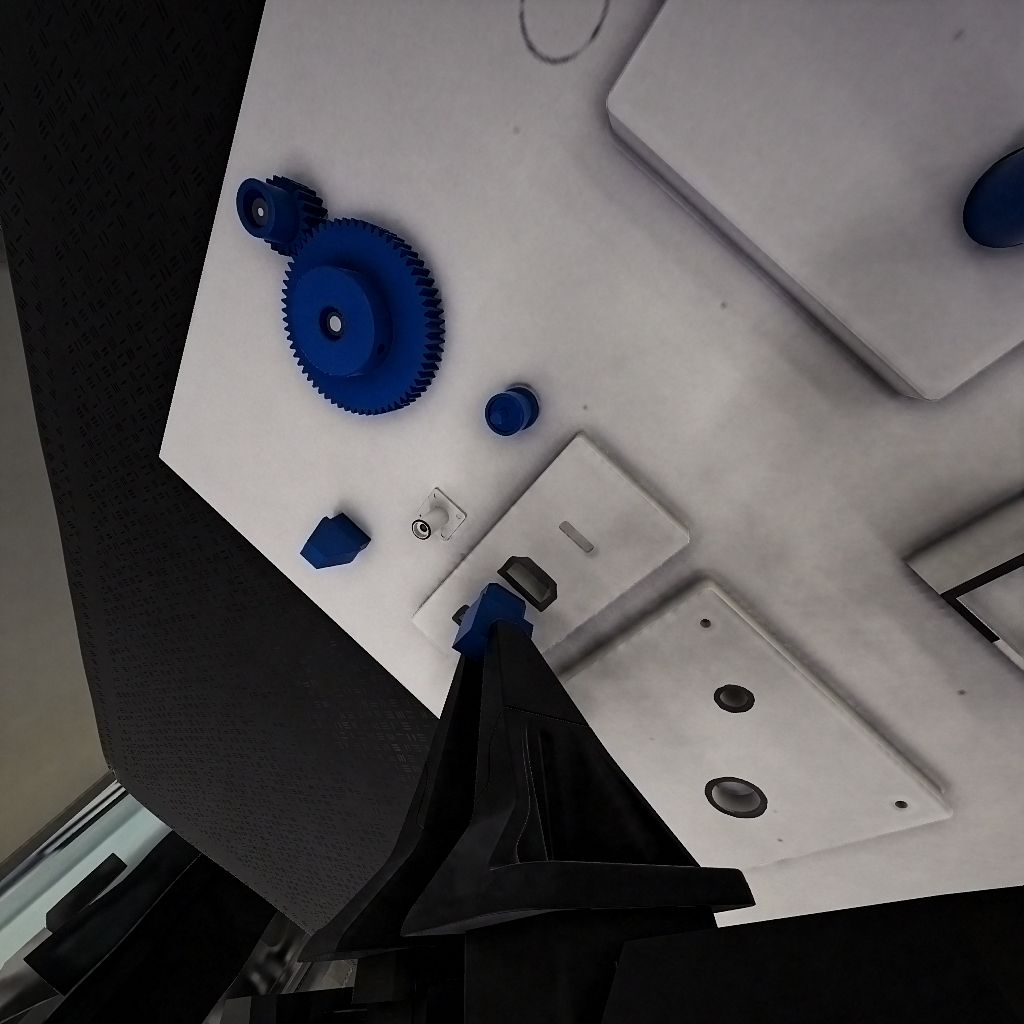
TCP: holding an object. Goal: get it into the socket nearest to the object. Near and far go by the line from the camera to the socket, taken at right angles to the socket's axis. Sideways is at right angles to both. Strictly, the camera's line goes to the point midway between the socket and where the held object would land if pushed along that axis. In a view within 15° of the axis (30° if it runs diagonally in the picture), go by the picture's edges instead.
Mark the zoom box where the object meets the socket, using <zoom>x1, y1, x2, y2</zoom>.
<zoom>470, 520, 590, 640</zoom>
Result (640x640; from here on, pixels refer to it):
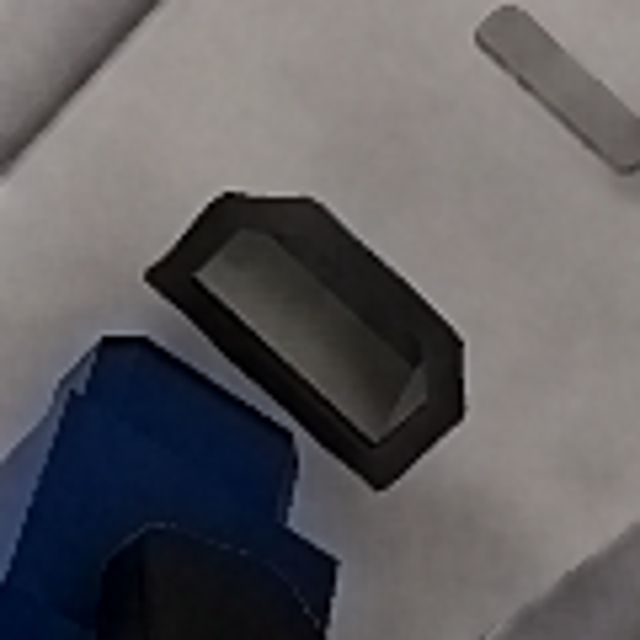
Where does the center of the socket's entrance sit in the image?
(321,328)
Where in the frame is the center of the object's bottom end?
(186,416)
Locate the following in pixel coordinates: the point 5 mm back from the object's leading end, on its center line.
(172,467)
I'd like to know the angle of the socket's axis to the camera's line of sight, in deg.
36°
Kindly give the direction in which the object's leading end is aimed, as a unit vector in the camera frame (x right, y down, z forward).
[0.18, -0.51, 0.84]
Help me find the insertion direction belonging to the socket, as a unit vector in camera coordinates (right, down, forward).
[0.34, -0.36, 0.87]
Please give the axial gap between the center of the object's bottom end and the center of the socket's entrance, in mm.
11.9 mm
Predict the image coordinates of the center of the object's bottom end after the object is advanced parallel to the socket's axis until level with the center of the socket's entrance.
(244,329)
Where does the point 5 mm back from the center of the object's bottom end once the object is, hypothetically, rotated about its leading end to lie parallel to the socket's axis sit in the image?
(159,456)
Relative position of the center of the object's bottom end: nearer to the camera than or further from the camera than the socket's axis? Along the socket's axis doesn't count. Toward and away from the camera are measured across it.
Further
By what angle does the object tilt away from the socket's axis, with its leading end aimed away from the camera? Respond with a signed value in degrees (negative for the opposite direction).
-4
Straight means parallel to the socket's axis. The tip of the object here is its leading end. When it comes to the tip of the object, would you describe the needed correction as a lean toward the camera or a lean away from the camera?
Away
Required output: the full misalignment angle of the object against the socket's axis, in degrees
13°
